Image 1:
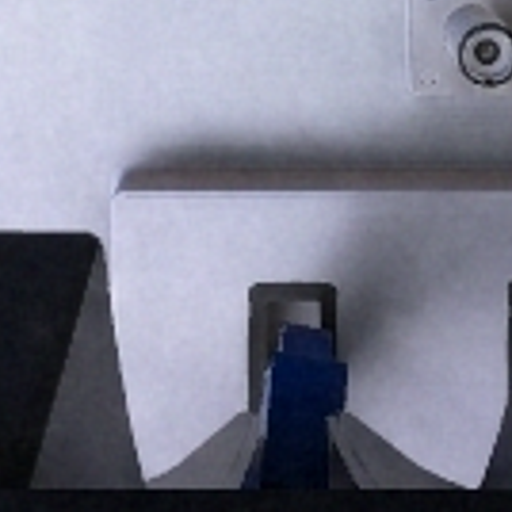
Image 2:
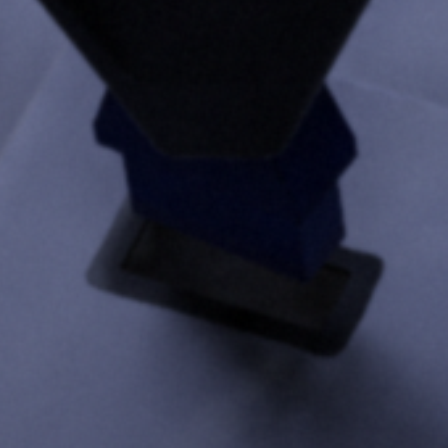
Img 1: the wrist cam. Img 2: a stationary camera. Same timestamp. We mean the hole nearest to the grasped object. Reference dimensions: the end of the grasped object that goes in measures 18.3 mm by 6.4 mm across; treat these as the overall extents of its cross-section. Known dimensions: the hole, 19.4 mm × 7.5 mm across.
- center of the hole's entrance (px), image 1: [292, 370]
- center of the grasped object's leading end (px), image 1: [294, 391]
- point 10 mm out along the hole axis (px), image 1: [292, 406]
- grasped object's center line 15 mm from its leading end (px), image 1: [294, 463]
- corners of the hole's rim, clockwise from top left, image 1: [265, 300], [320, 300], [319, 440], [264, 440]
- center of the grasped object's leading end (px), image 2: [238, 223]
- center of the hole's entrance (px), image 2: [235, 270]
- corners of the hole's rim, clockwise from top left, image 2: [151, 208], [353, 271], [321, 333], [117, 269]
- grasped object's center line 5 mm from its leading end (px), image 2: [232, 185]
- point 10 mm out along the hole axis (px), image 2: [232, 198]
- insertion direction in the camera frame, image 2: [-0.01, 0.65, 0.76]
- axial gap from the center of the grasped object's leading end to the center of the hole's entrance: 7.1 mm
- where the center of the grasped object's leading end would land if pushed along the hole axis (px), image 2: [241, 274]
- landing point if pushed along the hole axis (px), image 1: [294, 366]
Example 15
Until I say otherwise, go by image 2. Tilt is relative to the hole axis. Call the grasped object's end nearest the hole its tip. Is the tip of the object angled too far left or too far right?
Too far right
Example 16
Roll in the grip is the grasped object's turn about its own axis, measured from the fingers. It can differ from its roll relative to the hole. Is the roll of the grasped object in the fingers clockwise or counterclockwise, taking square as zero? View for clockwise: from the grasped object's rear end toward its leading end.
clockwise
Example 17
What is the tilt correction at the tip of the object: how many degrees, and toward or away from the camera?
3° away from the camera
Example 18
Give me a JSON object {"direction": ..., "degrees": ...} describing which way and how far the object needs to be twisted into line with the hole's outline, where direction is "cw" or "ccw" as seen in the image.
{"direction": "ccw", "degrees": 10}
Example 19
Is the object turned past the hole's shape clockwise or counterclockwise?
clockwise
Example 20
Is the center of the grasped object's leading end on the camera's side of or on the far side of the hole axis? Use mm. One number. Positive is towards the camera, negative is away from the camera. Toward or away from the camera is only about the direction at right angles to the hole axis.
+0.5
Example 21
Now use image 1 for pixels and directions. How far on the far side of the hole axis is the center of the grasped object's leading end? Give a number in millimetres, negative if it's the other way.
-0.6
